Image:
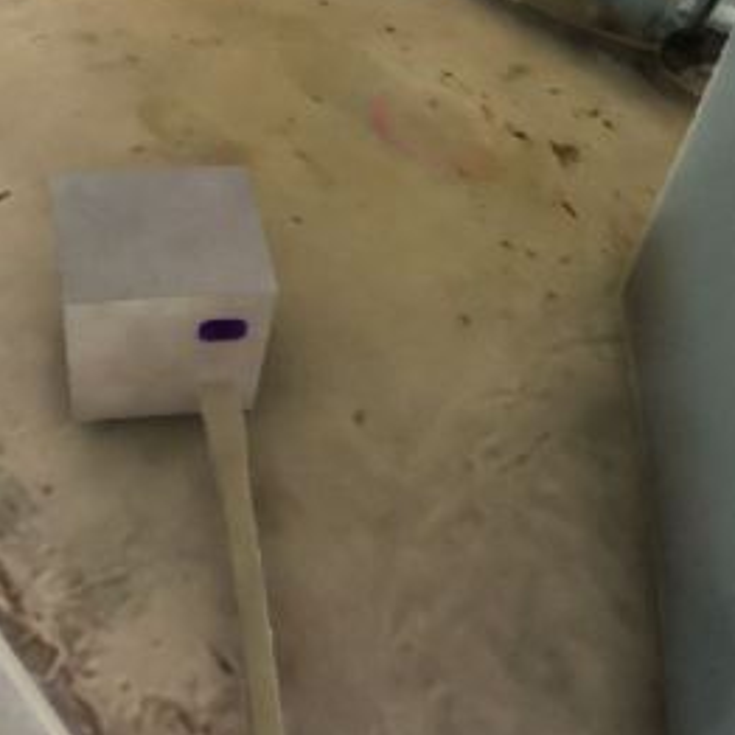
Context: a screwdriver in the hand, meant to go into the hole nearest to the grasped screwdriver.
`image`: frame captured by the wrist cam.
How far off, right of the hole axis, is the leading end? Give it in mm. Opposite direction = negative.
-3.3
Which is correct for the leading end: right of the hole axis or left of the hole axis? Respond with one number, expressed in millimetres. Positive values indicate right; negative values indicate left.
-3.3
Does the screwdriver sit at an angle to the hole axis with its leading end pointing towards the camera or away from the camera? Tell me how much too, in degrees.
0°
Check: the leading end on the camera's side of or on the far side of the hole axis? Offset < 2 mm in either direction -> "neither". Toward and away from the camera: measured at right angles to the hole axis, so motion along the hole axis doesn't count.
neither
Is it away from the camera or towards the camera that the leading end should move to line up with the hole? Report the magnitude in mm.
towards, 0.2 mm
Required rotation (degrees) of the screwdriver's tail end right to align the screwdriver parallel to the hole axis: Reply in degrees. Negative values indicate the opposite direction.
0
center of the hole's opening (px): x=223, y=330
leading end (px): x=217, y=382
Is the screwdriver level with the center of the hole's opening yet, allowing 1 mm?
no
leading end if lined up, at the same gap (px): x=232, y=379
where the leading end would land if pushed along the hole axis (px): x=208, y=332
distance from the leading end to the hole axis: 3.3 mm
